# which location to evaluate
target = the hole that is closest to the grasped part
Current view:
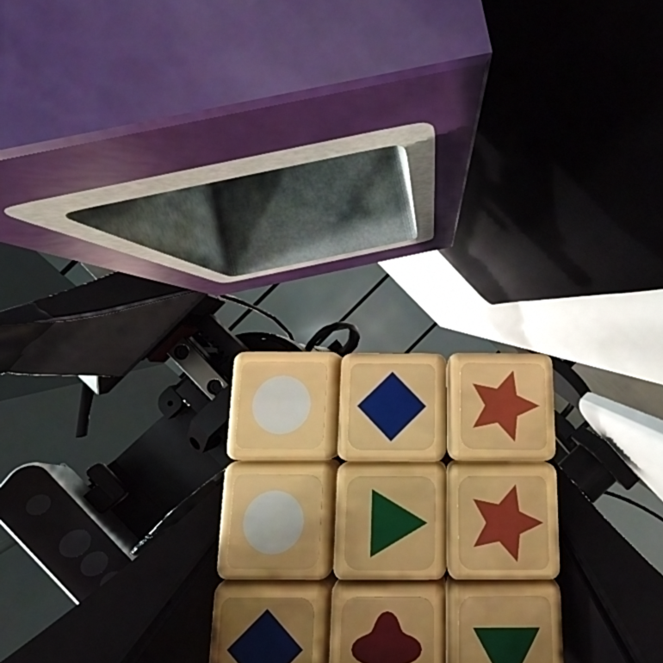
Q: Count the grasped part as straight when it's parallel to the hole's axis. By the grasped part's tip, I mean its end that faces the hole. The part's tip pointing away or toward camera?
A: away
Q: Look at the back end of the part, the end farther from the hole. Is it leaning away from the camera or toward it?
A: Toward it
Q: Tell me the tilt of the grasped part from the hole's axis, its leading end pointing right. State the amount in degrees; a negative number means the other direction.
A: +13.5
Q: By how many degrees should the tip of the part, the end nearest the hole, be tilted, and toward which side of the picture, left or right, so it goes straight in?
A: 13.5° to the left
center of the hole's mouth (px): (292, 230)
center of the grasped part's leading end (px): (404, 366)
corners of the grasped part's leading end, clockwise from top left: (232, 348), (552, 348), (500, 377), (320, 377)
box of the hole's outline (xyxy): [53, 142, 417, 277]
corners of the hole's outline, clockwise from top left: (53, 214), (405, 142), (417, 238), (230, 277)
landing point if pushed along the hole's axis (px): (372, 217)
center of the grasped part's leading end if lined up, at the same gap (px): (325, 384)
